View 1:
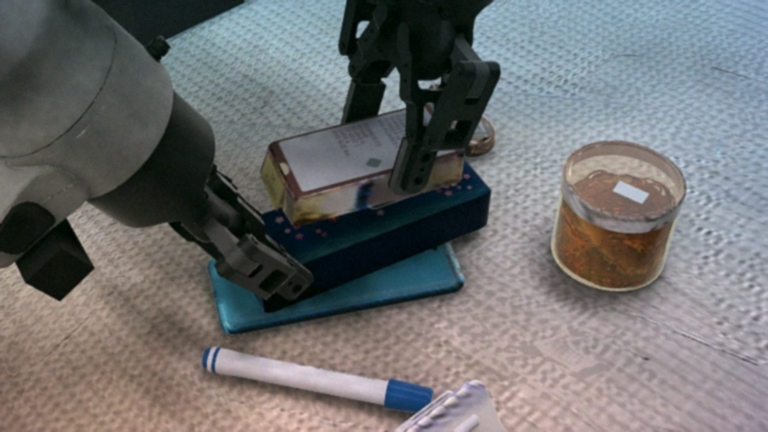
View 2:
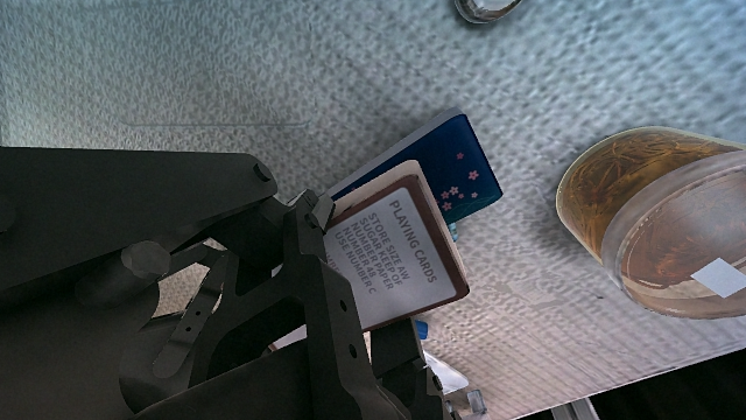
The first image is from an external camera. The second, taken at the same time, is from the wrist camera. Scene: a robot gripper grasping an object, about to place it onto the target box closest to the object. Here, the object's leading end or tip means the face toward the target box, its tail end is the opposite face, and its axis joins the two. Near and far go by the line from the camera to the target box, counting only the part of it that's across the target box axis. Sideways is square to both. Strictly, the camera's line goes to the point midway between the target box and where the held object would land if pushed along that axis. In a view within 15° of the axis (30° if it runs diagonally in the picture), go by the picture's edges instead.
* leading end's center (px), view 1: (363, 176)
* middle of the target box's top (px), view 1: (365, 206)
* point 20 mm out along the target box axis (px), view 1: (365, 183)
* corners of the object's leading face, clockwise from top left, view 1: (256, 171), (423, 131), (469, 182), (294, 229)
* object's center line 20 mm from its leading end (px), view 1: (365, 151)
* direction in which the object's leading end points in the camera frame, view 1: [-0.06, 0.78, 0.63]
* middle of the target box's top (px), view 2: (356, 230)
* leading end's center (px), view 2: (343, 259)
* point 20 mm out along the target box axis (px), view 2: (348, 248)
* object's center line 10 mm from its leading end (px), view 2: (338, 270)
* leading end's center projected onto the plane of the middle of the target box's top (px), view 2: (355, 233)
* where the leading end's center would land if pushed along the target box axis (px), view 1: (363, 208)
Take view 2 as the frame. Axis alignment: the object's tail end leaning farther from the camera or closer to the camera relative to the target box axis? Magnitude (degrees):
closer, 4°
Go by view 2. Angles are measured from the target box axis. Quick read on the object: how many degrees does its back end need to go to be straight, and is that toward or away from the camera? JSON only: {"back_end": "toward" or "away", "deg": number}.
{"back_end": "away", "deg": 4}
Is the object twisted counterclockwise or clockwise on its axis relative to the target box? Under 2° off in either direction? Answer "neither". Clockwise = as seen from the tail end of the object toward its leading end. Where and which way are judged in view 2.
clockwise
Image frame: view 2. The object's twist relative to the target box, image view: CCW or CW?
CW
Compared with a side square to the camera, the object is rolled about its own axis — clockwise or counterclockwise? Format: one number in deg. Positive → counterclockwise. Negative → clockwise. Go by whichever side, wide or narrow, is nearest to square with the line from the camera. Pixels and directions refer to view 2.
-35
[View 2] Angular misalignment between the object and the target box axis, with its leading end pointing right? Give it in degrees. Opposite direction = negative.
0
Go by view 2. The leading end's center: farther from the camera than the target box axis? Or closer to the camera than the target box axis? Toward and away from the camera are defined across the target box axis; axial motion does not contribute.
farther
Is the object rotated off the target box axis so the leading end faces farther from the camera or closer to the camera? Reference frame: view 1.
closer
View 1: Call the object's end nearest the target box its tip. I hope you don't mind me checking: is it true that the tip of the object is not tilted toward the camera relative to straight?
No
